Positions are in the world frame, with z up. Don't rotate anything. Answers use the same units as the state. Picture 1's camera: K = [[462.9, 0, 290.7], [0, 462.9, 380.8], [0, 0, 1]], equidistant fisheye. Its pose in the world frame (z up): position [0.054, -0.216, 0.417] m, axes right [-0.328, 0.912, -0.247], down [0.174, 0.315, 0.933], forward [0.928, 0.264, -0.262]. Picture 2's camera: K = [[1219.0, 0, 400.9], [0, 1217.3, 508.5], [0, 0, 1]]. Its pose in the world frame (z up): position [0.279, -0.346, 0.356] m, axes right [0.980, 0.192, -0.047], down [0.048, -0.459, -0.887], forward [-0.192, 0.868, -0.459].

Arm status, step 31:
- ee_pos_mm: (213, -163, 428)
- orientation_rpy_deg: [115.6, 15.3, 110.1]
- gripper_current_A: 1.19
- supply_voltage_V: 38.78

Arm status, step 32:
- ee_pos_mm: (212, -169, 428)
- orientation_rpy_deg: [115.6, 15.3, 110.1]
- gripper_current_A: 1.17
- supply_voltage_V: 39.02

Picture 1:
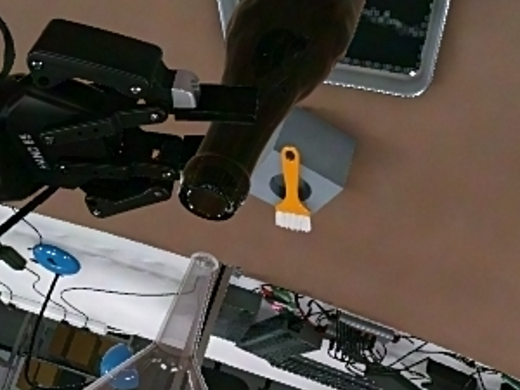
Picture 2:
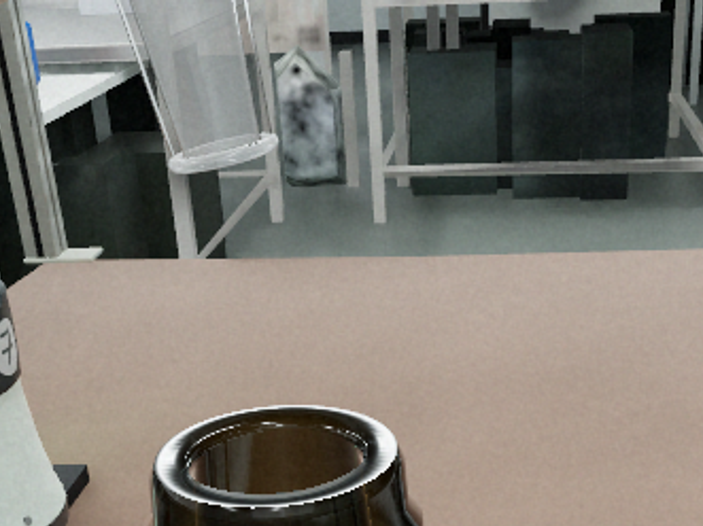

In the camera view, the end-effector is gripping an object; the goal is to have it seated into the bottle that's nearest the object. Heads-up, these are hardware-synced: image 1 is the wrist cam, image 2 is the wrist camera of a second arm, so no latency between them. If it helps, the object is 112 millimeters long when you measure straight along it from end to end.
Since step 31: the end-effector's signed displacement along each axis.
(-1, -6, 0)
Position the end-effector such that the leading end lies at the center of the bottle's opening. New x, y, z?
(217, -178, 397)
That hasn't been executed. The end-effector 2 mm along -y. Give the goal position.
(212, -171, 428)
